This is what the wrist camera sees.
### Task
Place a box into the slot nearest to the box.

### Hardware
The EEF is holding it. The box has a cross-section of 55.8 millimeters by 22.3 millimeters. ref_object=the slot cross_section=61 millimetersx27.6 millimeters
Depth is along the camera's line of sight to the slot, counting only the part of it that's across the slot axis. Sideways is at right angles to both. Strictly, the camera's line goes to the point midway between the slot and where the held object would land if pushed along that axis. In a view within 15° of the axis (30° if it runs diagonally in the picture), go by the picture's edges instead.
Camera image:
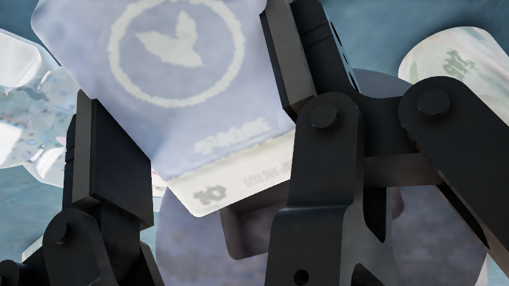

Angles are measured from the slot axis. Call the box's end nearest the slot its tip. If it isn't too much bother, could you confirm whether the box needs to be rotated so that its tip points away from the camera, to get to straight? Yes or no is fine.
Yes
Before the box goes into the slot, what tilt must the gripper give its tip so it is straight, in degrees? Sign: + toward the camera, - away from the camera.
-20.2°
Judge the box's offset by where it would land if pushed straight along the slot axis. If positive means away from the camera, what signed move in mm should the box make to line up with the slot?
-6.6 mm
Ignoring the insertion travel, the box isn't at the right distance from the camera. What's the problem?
It's too far from the camera.
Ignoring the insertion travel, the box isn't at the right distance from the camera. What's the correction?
Bring it closer to the camera.
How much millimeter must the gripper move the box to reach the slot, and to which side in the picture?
2.9 mm to the right
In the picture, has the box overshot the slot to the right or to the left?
It has overshot to the left.
